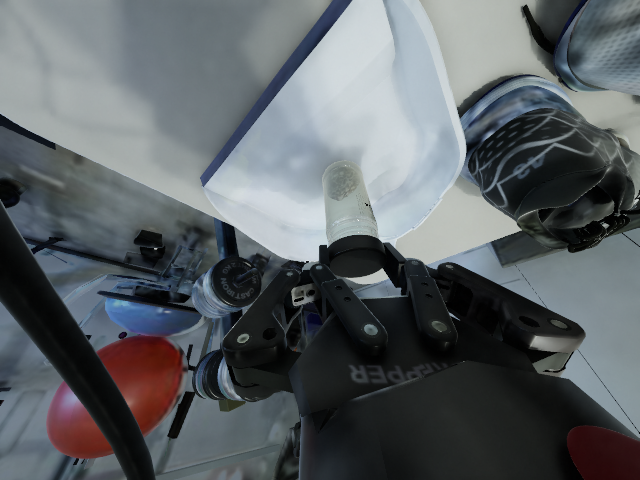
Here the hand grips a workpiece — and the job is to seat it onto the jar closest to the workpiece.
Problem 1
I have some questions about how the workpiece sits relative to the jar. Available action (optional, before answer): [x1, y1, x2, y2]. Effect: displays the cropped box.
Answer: [310, 190, 410, 290]
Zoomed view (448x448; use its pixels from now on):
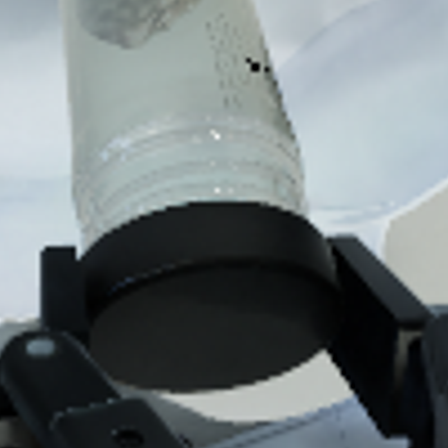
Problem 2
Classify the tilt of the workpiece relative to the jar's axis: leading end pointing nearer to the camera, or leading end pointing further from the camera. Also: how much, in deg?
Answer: 0.1 degrees further
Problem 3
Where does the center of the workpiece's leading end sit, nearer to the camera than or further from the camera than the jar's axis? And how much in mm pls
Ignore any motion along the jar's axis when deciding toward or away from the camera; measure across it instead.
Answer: 0.8 mm nearer
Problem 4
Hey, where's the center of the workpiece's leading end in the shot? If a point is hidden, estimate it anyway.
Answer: (198, 278)
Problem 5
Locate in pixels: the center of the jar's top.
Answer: (198, 256)
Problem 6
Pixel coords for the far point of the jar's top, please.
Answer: (207, 310)
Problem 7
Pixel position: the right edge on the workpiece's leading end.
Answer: (331, 257)
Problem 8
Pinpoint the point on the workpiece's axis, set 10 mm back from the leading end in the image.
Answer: (206, 323)
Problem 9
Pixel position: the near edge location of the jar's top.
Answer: (186, 190)
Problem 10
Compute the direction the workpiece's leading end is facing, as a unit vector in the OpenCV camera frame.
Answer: [-0.03, -0.80, 0.60]
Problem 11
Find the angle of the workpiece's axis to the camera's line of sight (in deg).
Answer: 57.9
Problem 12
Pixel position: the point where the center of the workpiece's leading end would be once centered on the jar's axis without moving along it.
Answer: (202, 279)
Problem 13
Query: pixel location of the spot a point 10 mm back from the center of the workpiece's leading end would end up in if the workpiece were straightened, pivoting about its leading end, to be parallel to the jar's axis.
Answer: (206, 323)
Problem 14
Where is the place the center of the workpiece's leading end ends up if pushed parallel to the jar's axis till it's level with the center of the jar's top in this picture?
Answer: (194, 254)
